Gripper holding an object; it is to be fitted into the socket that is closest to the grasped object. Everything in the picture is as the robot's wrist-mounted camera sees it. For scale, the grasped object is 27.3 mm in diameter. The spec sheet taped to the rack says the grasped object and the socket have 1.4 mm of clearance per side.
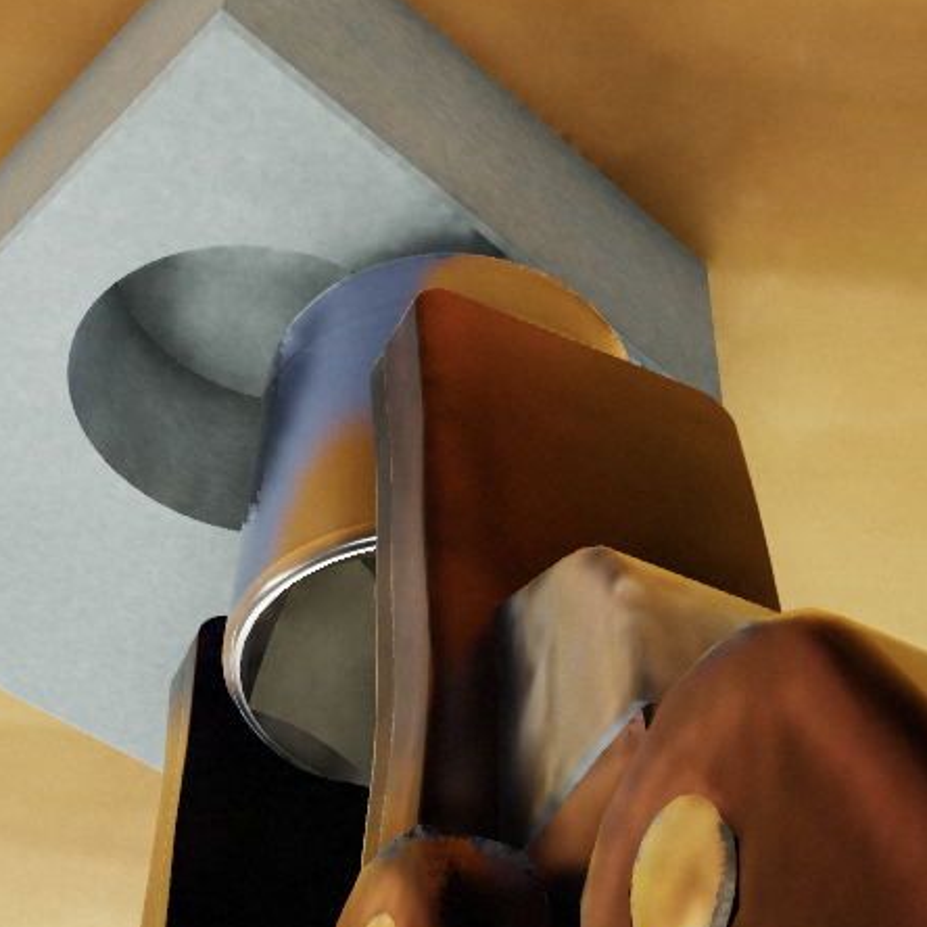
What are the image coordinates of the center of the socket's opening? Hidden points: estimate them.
(264, 403)
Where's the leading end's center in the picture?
(451, 389)
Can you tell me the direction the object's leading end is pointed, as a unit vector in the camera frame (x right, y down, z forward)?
[0.00, -0.68, 0.73]
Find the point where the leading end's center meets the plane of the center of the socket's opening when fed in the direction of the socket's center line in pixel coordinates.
(453, 369)
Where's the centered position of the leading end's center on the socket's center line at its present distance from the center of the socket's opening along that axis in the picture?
(261, 422)
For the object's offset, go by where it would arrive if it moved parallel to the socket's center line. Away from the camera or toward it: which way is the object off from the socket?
toward
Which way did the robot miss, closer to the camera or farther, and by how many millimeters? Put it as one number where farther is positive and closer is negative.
-6 mm
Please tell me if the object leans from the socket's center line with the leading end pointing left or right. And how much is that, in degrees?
1° left
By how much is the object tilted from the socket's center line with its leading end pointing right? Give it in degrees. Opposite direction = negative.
-1
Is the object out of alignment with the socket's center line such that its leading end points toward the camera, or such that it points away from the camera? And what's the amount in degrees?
1° away
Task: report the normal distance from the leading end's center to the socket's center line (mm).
15
